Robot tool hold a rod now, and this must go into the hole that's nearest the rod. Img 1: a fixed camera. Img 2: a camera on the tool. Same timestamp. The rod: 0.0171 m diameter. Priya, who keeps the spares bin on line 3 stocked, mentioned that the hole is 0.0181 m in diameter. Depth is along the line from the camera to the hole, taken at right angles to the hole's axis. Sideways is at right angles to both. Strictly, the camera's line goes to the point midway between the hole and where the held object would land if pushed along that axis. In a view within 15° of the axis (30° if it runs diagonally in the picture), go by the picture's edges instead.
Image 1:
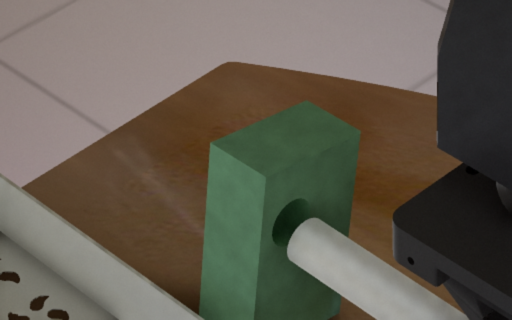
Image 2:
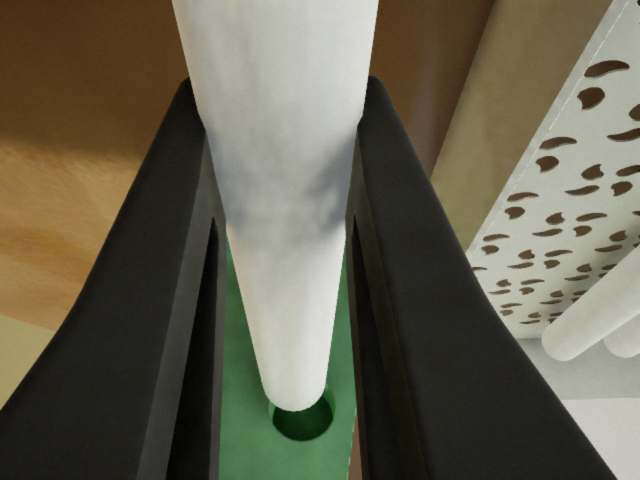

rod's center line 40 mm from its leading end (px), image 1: (391, 297)
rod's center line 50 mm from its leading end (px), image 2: (291, 324)
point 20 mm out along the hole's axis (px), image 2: (301, 392)
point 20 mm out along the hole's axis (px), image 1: (334, 249)
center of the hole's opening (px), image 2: (302, 406)

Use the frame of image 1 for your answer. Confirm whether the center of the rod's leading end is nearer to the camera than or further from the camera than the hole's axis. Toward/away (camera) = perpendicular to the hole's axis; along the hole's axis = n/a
further

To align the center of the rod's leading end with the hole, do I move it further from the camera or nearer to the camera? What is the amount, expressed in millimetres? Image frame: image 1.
nearer, 6.5 mm
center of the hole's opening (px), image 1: (291, 222)
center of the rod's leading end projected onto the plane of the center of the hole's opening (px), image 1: (296, 234)
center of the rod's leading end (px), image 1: (305, 240)
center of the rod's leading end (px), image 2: (294, 379)
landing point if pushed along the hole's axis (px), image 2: (294, 382)

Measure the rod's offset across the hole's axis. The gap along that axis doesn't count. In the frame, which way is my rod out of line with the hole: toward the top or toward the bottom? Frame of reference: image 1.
bottom
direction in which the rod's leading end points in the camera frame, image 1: [-0.69, -0.44, 0.58]
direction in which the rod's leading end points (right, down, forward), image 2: [-0.02, 0.41, 0.91]
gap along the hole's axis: 4.2 mm

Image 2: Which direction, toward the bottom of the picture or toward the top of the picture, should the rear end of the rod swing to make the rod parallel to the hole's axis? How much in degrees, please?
down, 1.1°

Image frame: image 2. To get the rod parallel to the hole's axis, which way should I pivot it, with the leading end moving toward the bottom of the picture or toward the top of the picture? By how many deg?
up, 1.1°

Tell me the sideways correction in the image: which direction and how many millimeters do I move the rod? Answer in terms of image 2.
Right, 2.2 mm

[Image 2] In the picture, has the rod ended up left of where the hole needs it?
Yes
